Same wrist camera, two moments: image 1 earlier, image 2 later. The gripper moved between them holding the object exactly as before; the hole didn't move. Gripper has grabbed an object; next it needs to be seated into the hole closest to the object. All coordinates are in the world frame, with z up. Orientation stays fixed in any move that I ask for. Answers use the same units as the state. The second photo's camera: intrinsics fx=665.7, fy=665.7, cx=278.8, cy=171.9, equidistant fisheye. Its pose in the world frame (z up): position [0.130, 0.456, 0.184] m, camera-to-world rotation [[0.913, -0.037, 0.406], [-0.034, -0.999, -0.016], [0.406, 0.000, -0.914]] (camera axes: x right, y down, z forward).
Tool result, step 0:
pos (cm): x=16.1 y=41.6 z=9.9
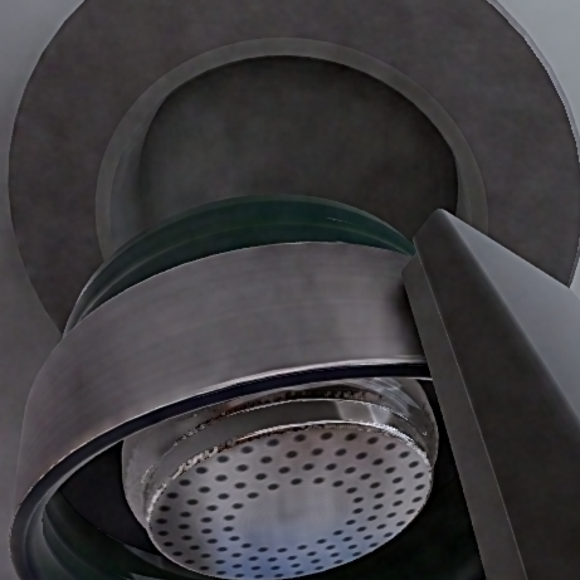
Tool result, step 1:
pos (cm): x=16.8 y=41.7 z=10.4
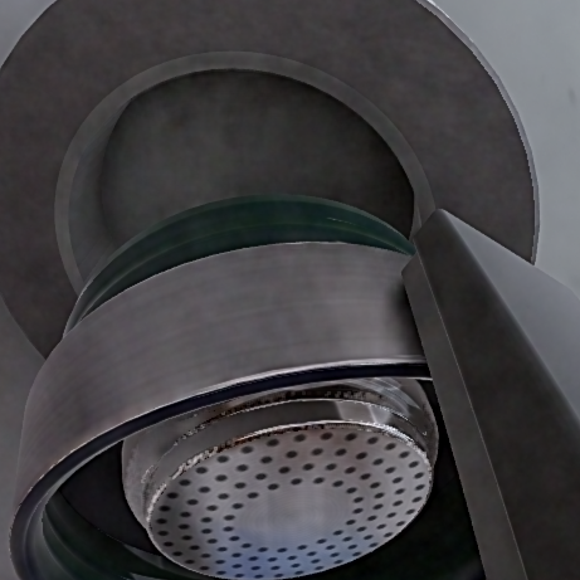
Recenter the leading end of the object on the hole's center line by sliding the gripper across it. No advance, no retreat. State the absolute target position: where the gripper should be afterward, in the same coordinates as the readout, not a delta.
x=16.2 y=42.8 z=10.5
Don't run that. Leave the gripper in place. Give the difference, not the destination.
x=0.0 y=0.0 z=0.0
